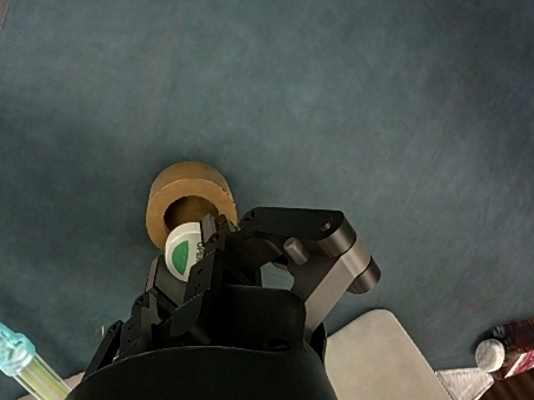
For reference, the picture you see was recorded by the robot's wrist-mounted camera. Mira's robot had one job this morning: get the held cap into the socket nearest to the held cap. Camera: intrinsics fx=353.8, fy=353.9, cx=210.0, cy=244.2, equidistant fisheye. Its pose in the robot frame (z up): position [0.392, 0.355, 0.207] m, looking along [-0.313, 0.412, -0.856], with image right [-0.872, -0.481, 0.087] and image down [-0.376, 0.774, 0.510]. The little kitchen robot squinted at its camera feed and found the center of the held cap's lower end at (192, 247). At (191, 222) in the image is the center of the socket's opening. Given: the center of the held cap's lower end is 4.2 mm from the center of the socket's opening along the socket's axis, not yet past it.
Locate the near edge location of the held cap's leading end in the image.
(190, 222)
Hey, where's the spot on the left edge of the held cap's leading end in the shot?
(165, 250)
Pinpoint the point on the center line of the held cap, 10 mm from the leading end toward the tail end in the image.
(193, 255)
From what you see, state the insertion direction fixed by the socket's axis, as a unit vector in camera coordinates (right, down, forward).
[-0.09, -0.51, 0.86]
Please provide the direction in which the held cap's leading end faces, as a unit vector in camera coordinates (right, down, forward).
[-0.07, -0.39, 0.92]
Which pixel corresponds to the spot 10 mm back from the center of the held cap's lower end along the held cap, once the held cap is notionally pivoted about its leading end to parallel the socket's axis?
(193, 257)
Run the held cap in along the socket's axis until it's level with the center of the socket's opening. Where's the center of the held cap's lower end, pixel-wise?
(192, 244)
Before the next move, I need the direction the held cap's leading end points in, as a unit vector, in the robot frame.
[-0.07, 0.11, -0.99]
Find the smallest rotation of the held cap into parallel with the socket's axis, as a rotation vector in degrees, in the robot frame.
[-6, -4, 0]
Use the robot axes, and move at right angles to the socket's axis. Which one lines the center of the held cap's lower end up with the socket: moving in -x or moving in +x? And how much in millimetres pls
7 mm +x
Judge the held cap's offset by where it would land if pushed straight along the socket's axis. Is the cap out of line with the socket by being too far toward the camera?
No
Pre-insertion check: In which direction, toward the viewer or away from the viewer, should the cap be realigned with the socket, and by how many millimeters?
Toward the viewer, 14 mm
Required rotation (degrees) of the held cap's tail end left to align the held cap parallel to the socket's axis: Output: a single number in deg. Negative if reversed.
-0.3
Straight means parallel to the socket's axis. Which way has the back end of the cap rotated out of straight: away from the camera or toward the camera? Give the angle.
Toward the camera, 7.6°
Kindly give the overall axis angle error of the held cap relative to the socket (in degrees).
7.6
